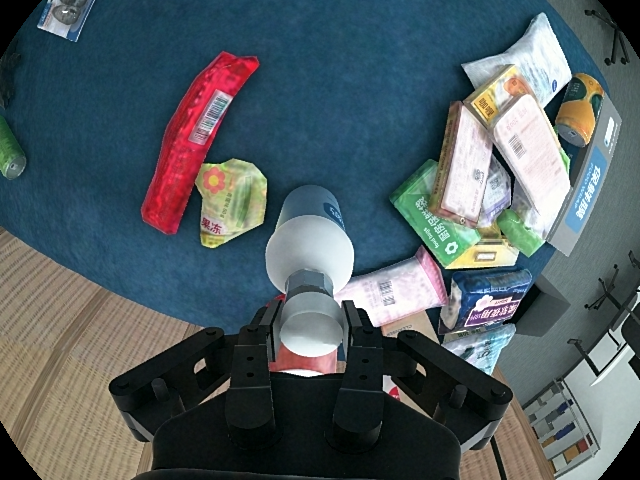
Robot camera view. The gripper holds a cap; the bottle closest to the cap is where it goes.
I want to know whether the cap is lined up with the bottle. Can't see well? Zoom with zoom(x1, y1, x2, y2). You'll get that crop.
zoom(240, 270, 340, 370)
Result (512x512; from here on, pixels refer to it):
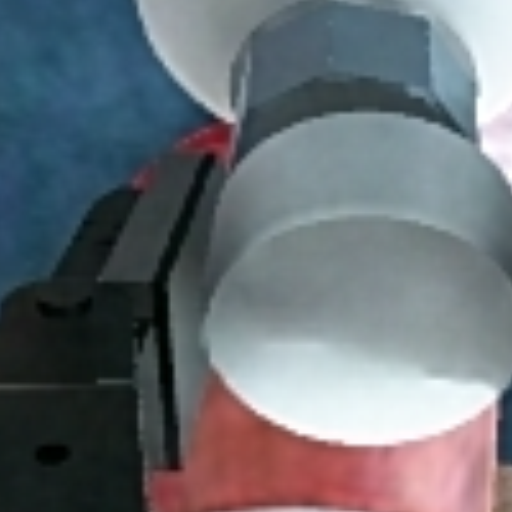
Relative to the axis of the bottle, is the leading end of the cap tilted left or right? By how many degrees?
1° right
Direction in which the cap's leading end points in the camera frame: [-0.02, -0.38, 0.93]
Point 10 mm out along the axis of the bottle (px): [351, 228]
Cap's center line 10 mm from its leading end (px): [367, 294]
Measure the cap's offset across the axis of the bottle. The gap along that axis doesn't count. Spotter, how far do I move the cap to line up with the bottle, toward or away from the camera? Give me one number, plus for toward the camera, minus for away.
+4.1 mm
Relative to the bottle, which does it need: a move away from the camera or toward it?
toward
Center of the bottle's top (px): [352, 169]
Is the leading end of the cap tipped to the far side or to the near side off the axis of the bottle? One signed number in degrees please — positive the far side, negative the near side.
+6
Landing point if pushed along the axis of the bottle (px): [368, 194]
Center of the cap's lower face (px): [368, 238]
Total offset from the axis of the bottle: 4.5 mm
